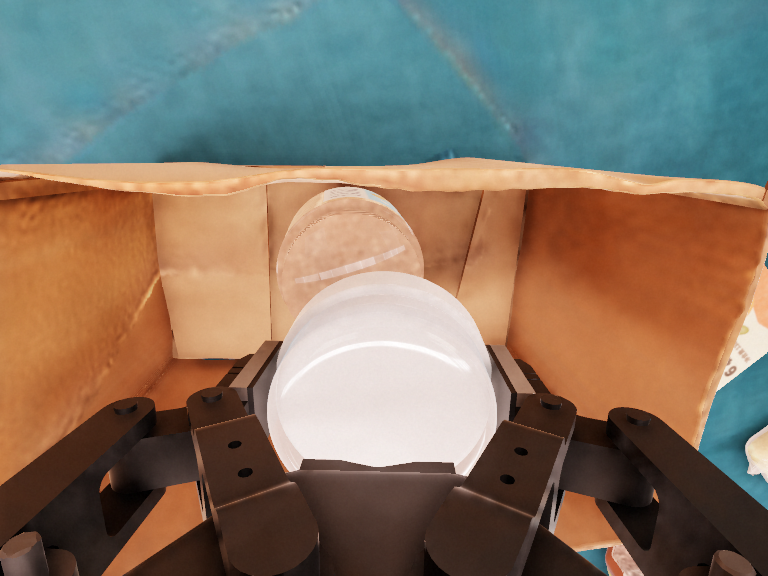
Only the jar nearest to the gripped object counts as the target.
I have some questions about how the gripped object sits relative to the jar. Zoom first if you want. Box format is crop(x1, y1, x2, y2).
crop(190, 100, 590, 500)
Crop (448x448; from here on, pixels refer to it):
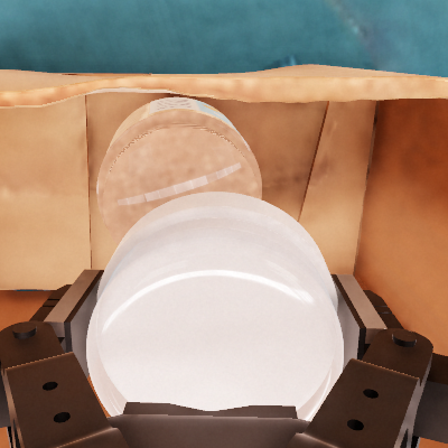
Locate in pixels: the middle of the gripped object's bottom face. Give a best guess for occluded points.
[217, 298]
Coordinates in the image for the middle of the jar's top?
[182, 206]
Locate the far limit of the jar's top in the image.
[194, 275]
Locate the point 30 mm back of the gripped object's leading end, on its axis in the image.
[214, 355]
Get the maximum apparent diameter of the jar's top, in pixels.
156 px
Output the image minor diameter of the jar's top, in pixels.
146 px
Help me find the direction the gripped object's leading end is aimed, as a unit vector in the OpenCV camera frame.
[0.03, -0.33, 0.94]
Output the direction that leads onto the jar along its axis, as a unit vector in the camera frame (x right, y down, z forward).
[-0.11, -0.35, 0.93]
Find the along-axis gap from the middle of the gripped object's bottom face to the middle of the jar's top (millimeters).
44.1 mm
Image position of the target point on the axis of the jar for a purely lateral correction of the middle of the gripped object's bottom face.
[188, 255]
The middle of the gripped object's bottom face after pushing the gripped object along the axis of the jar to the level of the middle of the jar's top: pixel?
[205, 241]
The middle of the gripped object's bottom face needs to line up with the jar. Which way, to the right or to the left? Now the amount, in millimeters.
left, 6.7 mm
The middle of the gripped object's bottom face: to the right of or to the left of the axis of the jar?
right
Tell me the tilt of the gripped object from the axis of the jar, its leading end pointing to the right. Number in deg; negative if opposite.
7.7
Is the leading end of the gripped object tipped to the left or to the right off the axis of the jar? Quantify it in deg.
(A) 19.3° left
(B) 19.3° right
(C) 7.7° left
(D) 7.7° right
D
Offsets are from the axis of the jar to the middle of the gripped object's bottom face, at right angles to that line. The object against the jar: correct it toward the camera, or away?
toward the camera
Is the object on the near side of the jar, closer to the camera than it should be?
No
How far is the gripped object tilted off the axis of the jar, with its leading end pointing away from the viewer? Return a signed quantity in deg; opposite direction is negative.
2.5
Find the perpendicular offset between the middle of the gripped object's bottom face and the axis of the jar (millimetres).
18.0 mm
